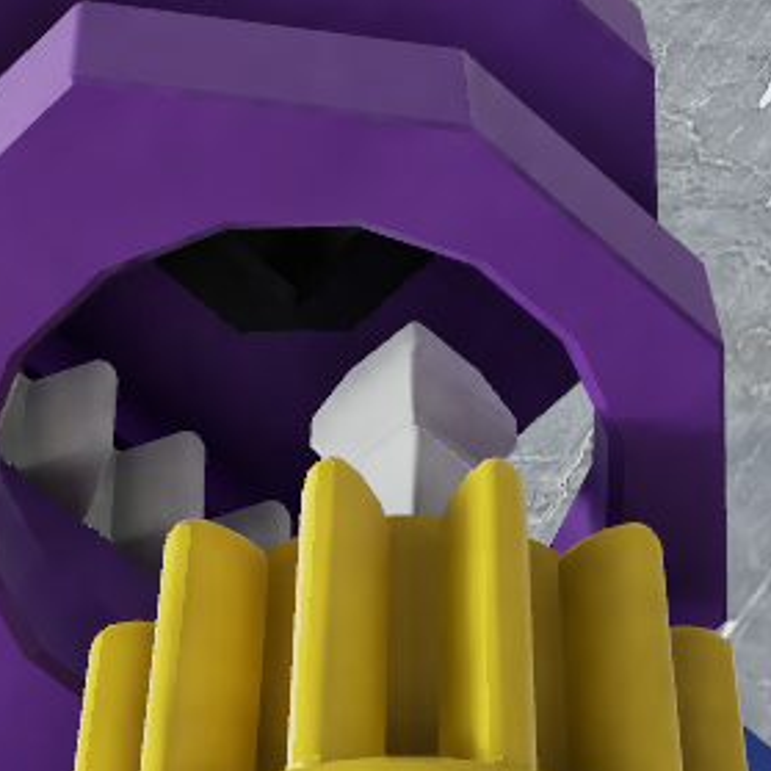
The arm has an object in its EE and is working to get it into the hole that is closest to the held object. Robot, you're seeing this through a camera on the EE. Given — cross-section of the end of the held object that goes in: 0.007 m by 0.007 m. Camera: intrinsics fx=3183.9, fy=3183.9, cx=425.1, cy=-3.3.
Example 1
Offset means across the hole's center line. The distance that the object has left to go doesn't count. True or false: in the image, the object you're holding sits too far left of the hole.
False
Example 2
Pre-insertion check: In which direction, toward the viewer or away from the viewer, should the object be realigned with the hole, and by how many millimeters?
Away from the viewer, 2 mm
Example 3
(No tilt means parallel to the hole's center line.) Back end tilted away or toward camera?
away
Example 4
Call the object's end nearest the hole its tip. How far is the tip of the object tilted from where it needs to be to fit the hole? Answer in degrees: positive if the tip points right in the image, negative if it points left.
+3°
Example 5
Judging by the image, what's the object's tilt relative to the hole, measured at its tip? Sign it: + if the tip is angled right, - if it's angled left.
3°
